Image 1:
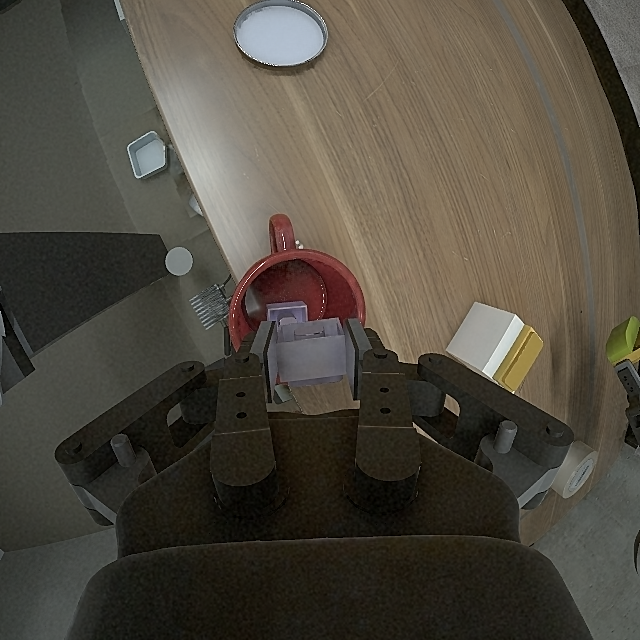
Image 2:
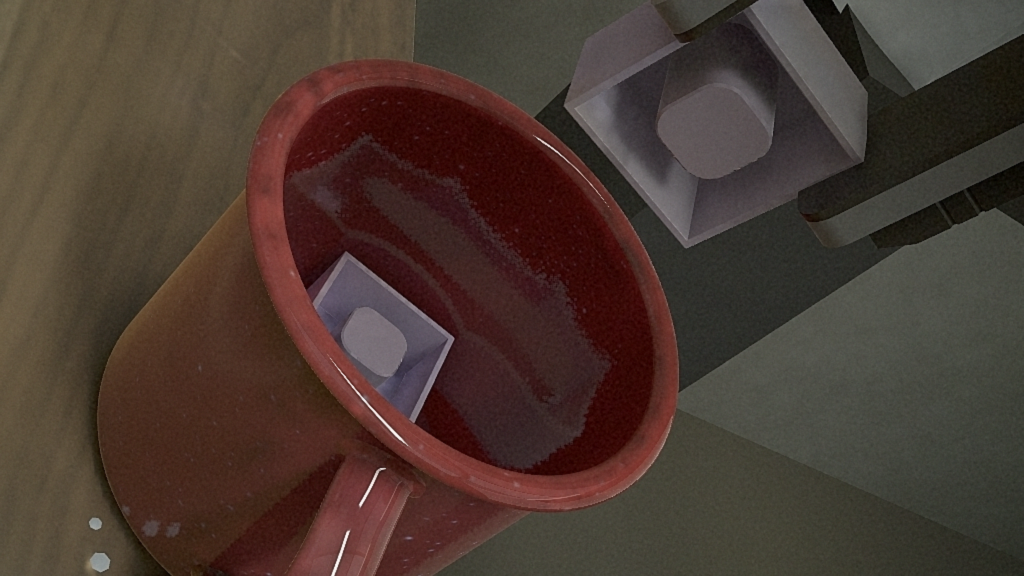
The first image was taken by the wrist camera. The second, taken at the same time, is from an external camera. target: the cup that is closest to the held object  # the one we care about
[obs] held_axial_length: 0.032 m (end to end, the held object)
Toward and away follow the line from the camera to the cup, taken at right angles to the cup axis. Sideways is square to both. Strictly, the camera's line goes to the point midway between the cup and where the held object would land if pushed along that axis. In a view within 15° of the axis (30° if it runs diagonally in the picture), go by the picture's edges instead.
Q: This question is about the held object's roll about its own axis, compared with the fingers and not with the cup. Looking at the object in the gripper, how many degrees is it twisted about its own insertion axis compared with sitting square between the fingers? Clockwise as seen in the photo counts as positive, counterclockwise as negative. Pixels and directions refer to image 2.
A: -5.8°
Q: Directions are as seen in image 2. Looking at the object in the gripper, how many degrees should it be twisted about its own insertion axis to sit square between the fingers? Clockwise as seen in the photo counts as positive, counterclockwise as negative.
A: 5.8°
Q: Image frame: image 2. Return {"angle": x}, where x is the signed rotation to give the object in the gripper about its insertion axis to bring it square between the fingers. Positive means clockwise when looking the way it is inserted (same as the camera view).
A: {"angle": 5.8}
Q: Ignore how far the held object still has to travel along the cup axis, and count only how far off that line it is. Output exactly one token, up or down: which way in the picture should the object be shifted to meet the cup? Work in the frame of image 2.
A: up
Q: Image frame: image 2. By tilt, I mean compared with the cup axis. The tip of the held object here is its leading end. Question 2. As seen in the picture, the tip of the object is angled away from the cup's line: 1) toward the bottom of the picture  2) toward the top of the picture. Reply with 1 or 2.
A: 2
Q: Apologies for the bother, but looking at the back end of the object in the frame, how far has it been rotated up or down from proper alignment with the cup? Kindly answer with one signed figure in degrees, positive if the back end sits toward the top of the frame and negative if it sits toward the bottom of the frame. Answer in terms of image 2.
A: -11.5°
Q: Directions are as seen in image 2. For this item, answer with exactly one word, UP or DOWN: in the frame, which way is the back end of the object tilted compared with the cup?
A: DOWN
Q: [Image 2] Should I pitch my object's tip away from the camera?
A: Yes.
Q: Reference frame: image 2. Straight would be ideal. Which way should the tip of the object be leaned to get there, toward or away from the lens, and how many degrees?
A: Away from the lens, 2.9°
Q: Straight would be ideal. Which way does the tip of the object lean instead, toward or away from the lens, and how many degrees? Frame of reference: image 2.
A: Toward the lens, 2.9°
